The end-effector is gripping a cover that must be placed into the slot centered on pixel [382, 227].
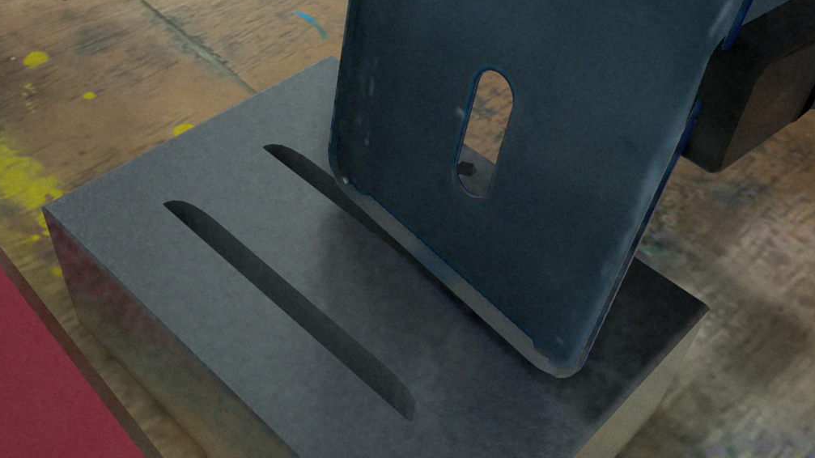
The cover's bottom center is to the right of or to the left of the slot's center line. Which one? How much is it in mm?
14 mm right
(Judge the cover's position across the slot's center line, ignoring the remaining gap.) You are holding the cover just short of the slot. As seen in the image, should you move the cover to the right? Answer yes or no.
No
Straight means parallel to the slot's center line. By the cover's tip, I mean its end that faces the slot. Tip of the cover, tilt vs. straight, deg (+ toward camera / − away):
7°
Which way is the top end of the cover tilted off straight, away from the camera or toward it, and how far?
Away from the camera, 7 degrees
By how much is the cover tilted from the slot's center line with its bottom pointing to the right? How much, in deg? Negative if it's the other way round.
-5
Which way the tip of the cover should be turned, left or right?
It should be turned to the right.
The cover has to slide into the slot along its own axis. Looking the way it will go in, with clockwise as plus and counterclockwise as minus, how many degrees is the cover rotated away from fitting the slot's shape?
+6°
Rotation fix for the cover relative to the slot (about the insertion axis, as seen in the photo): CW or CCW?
CCW
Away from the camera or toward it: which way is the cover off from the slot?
toward
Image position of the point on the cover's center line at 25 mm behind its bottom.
[463, 181]
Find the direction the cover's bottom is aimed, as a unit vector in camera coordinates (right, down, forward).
[-0.17, 0.75, 0.64]
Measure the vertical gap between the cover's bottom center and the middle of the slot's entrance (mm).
4
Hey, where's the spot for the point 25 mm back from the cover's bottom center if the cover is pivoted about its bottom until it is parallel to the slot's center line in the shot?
[452, 189]
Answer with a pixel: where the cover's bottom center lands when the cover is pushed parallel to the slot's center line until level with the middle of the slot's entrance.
[437, 281]
